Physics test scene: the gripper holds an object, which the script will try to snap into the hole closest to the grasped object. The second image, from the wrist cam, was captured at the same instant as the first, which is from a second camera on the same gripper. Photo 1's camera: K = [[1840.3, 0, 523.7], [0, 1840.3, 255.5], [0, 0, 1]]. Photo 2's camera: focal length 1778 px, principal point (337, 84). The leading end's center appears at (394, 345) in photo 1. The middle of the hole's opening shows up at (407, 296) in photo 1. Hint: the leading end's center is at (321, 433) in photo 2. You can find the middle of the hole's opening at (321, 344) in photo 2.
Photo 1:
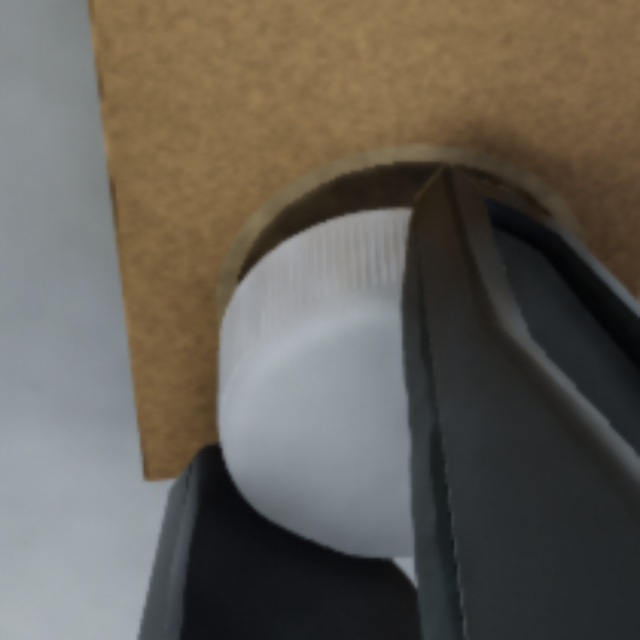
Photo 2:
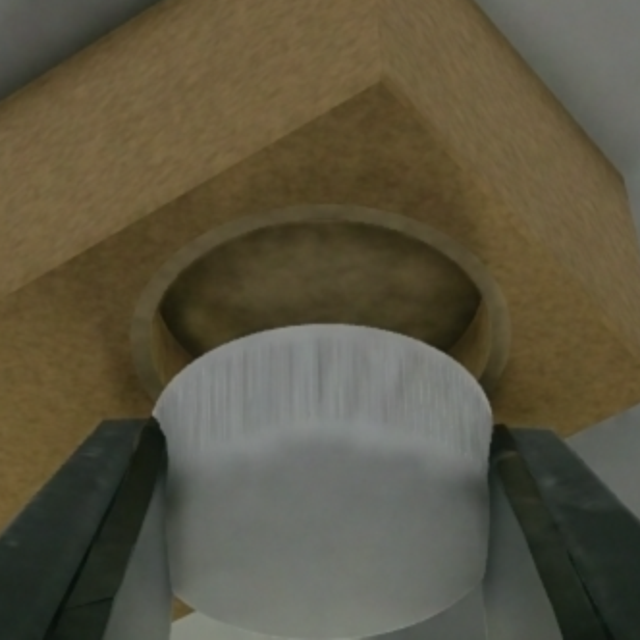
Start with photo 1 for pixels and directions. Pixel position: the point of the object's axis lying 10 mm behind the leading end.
(401, 430)
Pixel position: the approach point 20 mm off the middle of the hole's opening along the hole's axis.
(435, 467)
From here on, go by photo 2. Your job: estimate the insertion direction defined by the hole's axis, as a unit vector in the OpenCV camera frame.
[-0.03, -0.63, 0.78]
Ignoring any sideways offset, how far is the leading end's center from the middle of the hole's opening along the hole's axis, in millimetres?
7.6 mm
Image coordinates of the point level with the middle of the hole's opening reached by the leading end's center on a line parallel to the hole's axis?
(319, 363)
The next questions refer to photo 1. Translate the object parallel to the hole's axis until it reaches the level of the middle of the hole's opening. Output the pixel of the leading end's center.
(385, 284)
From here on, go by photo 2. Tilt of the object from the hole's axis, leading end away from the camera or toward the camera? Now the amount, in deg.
3.8° toward
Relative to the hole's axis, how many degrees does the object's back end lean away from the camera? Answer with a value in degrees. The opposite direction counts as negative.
3.8
